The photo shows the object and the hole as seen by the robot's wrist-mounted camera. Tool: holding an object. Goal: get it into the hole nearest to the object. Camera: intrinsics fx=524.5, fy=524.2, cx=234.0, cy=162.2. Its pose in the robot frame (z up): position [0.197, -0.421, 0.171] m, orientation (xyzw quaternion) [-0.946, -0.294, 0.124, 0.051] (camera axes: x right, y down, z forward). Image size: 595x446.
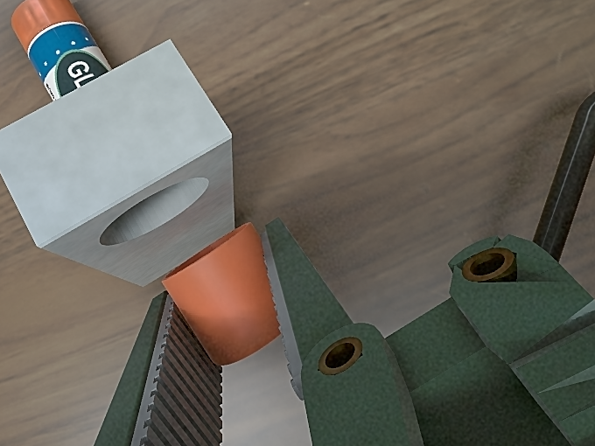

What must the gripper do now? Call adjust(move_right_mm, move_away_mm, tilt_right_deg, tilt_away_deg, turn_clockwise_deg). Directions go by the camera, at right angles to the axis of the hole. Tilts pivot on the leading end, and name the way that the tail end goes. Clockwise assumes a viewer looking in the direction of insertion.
adjust(-5.7, -18.1, -2, -12, 0)

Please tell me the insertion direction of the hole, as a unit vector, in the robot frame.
[-0.93, 0.38, 0.00]

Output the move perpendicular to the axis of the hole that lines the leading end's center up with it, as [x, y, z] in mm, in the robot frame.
[-0.5, -1.2, 19.0]

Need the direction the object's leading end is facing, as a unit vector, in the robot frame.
[-0.90, 0.38, 0.20]

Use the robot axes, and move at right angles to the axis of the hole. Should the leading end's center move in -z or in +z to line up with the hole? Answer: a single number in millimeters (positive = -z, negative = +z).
-19.0

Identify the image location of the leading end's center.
(206, 250)

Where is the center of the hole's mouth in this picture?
(156, 212)

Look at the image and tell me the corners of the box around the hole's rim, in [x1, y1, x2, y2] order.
[99, 177, 208, 245]

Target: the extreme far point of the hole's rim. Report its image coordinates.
(164, 223)

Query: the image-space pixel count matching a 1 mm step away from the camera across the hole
1.1

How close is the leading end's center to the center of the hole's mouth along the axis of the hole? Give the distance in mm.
10.9 mm

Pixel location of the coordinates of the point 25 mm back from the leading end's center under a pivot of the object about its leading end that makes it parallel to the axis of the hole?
(257, 337)

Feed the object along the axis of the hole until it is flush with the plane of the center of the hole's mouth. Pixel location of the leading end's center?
(185, 215)

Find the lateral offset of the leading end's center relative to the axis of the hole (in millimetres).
19.0 mm
